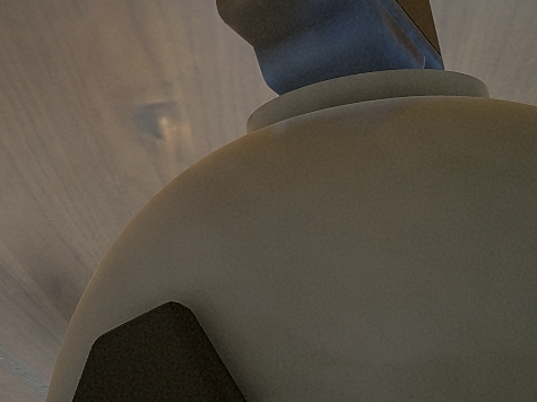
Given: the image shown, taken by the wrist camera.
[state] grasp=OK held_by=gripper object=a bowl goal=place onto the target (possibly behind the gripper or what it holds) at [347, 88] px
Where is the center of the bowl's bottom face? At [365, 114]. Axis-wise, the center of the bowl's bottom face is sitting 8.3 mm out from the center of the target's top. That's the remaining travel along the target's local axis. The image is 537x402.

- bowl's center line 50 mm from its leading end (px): [398, 340]
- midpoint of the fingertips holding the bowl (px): [172, 323]
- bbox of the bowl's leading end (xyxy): [246, 68, 488, 147]
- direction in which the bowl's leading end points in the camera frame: [-0.10, -0.95, 0.29]
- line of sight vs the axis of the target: 56°
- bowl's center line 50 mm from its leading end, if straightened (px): [401, 332]
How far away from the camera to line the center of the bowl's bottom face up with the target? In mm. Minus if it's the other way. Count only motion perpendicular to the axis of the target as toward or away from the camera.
0.5
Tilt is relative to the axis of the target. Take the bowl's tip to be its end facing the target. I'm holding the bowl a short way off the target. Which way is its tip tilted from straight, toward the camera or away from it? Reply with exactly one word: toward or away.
toward
